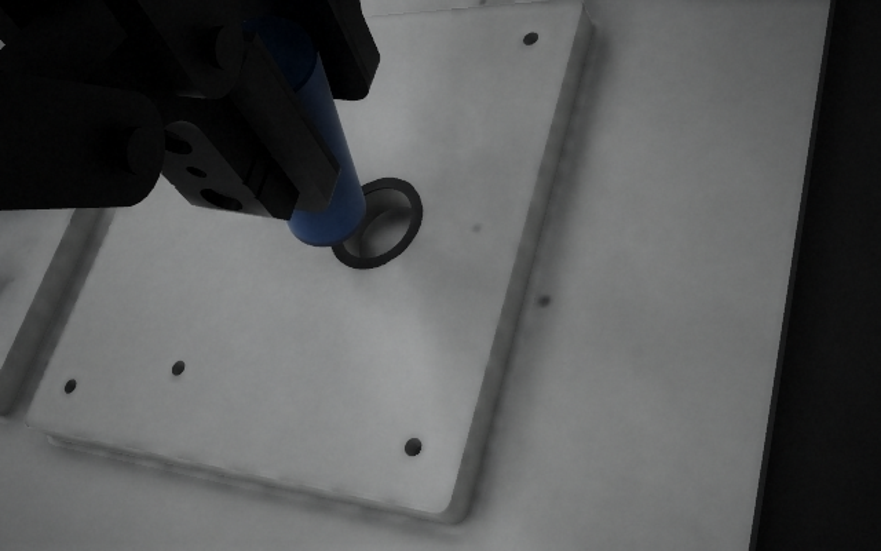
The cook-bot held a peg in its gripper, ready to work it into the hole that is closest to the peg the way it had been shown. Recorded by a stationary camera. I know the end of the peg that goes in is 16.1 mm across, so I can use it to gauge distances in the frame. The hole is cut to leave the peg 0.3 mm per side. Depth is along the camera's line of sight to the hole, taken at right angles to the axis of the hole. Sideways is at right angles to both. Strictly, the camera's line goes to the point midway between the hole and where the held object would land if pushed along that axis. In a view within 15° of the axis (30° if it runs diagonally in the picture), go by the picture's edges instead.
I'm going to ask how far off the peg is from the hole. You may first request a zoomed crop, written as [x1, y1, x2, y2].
[240, 160, 440, 360]
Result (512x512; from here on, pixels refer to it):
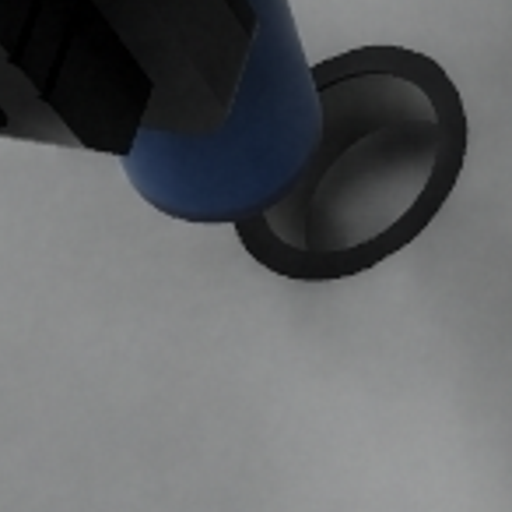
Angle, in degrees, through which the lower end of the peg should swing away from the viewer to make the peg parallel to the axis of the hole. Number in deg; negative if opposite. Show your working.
Lower end at (221, 132)
10 mm back along its center line: (196, 69)
If it were straight, that would be at (152, 65)
The difference has a component of 27.7 px toward the viewer
At about 9.45 px/mm, that's 27.7 / 9.45 = 2.9 mm
Its top leans asin(2.9 / 10) = 17° that way, so its lower end points away from the viewer
Answer: -17
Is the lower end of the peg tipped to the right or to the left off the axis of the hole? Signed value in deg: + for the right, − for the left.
-12
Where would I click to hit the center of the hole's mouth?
(346, 160)
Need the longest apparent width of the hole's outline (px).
207 px
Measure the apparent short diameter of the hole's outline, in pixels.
153 px
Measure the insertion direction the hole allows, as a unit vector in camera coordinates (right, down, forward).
[0.42, 0.44, 0.79]
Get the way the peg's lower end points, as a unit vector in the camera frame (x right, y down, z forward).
[0.07, 0.40, 0.92]
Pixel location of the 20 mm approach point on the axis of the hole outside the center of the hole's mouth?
(220, 29)
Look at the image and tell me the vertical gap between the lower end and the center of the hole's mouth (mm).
12.3 mm
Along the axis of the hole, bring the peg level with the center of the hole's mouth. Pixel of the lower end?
(298, 208)
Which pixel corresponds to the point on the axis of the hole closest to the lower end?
(271, 82)
